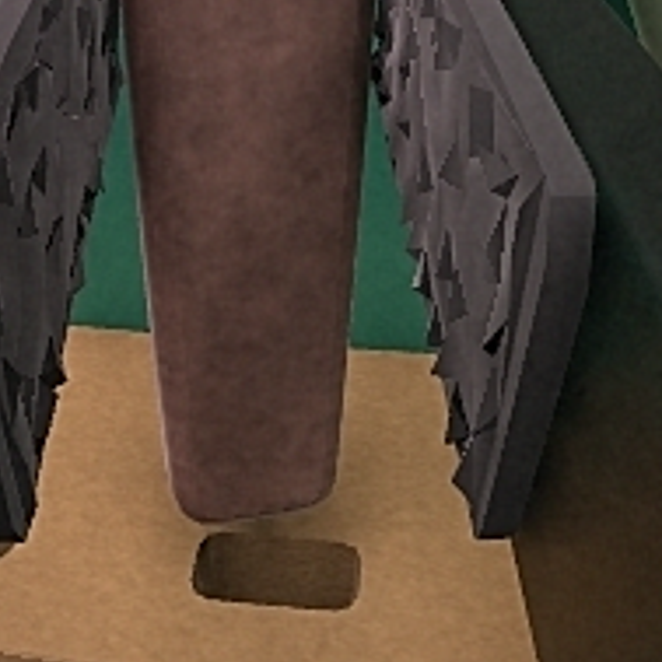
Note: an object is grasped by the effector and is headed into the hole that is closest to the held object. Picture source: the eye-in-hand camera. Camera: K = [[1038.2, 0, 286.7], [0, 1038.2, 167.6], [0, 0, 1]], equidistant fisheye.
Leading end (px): (251, 497)
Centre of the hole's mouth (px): (277, 570)
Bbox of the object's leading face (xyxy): [177, 460, 329, 536]
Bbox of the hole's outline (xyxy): [190, 531, 361, 611]
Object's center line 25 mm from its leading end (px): (251, 317)
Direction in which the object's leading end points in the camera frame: [-0.02, 0.89, 0.46]
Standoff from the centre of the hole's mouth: 9.6 mm
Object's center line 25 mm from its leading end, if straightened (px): (248, 321)
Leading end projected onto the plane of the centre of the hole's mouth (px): (252, 551)

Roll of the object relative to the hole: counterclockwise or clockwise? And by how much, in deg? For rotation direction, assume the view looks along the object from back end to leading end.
20° counterclockwise

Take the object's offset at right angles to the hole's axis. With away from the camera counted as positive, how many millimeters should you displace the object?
-3.1 mm

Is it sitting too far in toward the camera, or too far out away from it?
Too far out away from it

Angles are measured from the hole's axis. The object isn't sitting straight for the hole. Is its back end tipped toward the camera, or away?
Away

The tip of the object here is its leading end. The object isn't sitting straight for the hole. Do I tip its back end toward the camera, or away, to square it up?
Toward
